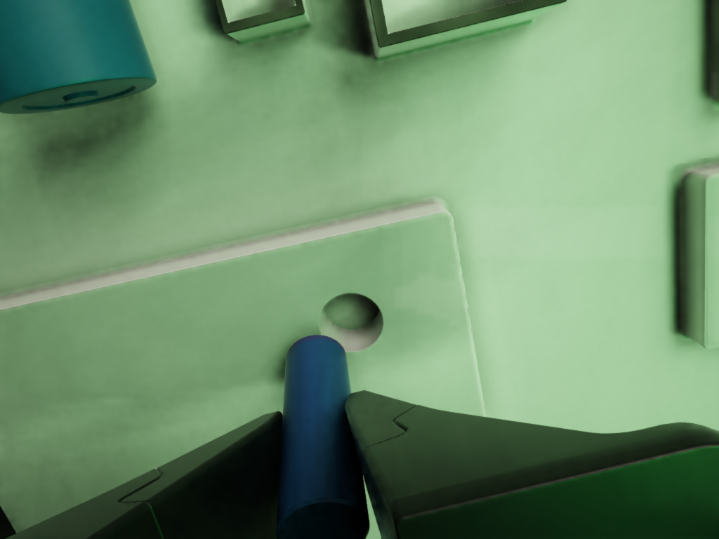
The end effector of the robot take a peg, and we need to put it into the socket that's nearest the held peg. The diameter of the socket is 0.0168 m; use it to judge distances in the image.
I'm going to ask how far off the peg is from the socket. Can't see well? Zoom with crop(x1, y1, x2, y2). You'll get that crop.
crop(100, 169, 470, 539)
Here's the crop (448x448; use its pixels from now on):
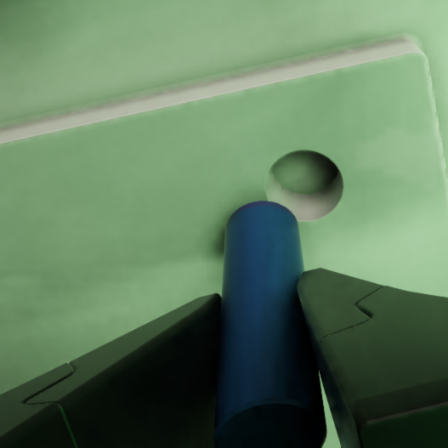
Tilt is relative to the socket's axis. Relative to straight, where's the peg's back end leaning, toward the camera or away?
It's leaning away from the camera.
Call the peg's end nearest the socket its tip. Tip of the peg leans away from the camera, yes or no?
No
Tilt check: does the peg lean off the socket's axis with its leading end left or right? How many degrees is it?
7° left
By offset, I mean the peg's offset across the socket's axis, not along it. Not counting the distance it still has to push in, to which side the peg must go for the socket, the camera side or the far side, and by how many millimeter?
To the camera side, 10.5 mm.
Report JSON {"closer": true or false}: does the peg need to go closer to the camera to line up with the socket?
{"closer": true}
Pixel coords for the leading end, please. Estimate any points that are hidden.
(262, 230)
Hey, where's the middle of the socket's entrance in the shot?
(304, 186)
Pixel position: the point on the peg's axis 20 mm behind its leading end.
(264, 293)
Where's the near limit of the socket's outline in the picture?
(308, 150)
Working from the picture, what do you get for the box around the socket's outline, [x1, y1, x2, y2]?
[265, 150, 342, 221]
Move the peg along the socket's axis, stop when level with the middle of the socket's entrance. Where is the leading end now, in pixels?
(263, 225)
